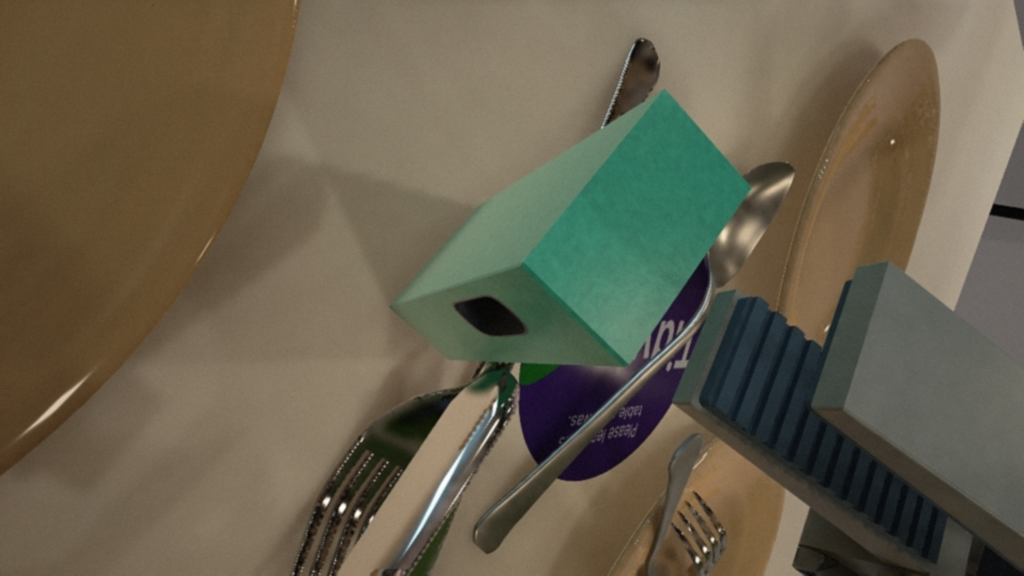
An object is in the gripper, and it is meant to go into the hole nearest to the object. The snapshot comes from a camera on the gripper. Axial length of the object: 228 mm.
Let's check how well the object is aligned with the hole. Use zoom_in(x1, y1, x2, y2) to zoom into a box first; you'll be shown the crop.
zoom_in(360, 130, 750, 520)
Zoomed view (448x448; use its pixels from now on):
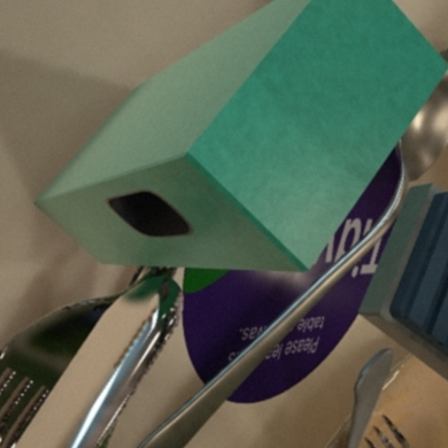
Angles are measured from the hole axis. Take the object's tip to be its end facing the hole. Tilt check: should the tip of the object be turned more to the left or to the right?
right
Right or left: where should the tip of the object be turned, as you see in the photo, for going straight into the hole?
right
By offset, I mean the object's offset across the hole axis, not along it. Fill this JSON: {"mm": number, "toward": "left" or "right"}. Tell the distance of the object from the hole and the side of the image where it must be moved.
{"mm": 8.3, "toward": "left"}
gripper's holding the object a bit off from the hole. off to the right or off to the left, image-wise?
to the right
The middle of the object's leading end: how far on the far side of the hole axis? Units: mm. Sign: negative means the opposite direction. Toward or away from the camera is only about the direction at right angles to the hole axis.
2.6
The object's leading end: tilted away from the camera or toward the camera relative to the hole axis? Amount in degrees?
8° away
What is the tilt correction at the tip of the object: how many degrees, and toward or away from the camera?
8° toward the camera
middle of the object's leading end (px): (163, 282)
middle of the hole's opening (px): (147, 215)
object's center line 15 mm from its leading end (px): (109, 364)
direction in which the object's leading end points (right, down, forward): [0.52, -0.72, 0.45]
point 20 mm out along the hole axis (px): (63, 320)
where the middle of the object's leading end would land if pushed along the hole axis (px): (186, 252)
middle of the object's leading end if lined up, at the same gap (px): (123, 245)
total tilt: 9°
